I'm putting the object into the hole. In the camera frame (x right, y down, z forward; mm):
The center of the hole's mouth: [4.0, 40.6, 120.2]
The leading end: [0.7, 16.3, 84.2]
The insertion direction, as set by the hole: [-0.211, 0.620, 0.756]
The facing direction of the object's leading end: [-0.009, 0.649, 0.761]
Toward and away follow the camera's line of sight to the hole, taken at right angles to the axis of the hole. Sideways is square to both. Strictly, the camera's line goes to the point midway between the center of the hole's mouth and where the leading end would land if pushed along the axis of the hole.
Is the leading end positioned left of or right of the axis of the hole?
Left

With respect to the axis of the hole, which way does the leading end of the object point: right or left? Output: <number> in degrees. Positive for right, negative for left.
11

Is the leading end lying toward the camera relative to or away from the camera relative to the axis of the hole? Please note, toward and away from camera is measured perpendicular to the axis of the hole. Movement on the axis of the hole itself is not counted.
Toward
